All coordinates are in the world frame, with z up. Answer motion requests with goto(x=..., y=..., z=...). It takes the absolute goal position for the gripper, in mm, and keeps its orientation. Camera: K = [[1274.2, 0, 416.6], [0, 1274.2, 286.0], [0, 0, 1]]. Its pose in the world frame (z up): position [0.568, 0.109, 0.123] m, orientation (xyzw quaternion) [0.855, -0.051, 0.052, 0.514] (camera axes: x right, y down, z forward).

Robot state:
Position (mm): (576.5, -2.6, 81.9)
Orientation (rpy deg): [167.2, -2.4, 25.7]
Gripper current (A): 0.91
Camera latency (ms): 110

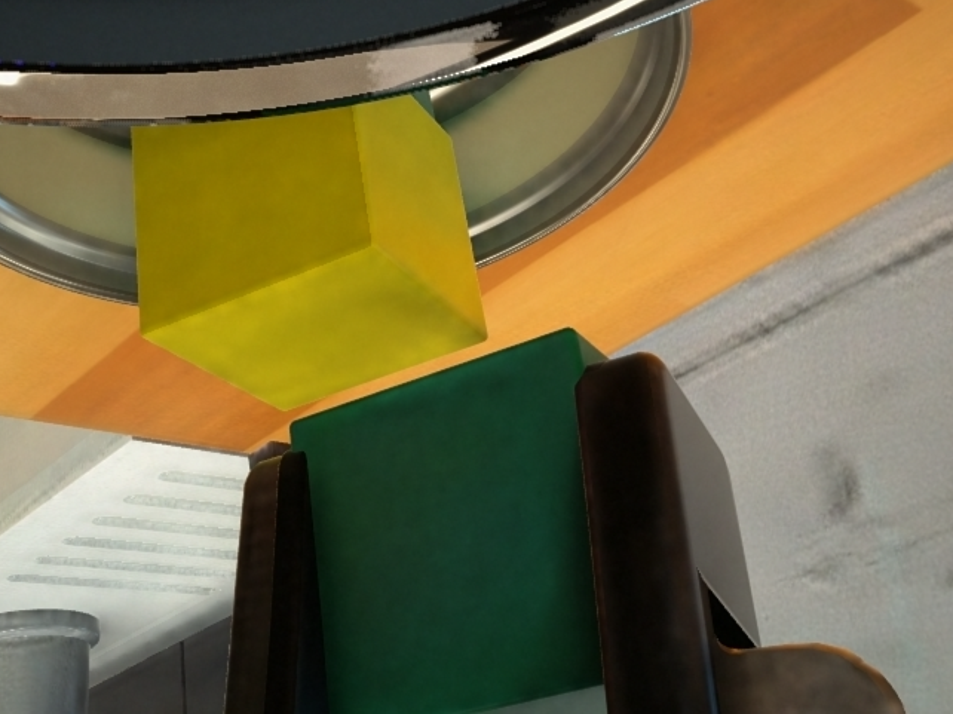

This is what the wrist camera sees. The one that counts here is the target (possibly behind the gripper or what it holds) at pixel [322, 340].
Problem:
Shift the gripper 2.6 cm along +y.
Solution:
goto(x=576.5, y=23.4, z=81.9)
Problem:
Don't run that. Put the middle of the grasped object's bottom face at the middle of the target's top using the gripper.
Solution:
goto(x=560.5, y=-14.8, z=65.2)
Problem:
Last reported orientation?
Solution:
[167.2, -2.4, 25.7]
